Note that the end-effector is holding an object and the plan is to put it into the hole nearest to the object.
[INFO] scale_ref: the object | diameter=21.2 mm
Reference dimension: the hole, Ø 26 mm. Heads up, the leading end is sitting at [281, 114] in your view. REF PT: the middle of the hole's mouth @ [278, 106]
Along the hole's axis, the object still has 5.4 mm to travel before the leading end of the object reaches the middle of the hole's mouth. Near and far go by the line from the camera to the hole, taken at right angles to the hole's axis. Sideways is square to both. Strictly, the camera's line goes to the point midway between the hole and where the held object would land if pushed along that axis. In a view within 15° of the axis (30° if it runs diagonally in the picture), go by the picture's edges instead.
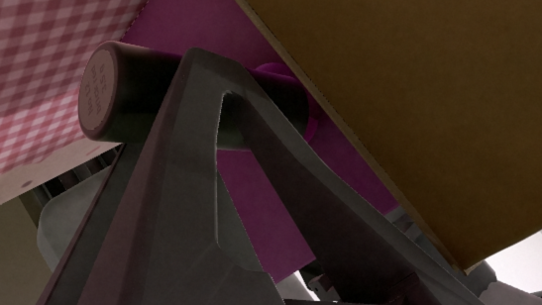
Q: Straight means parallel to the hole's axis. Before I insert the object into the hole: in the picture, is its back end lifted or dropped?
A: Lifted

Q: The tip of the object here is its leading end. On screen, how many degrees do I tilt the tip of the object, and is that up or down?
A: 25°, up

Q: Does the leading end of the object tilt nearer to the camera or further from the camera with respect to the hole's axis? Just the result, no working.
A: Nearer

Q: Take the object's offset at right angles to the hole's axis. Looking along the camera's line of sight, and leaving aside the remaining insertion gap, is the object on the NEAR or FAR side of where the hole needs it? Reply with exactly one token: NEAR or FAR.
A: NEAR

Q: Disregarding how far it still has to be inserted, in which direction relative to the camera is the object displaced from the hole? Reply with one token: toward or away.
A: toward
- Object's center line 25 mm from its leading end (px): [207, 104]
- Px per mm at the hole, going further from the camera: 2.8
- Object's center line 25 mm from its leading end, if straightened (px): [225, 143]
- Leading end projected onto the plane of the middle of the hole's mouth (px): [291, 108]
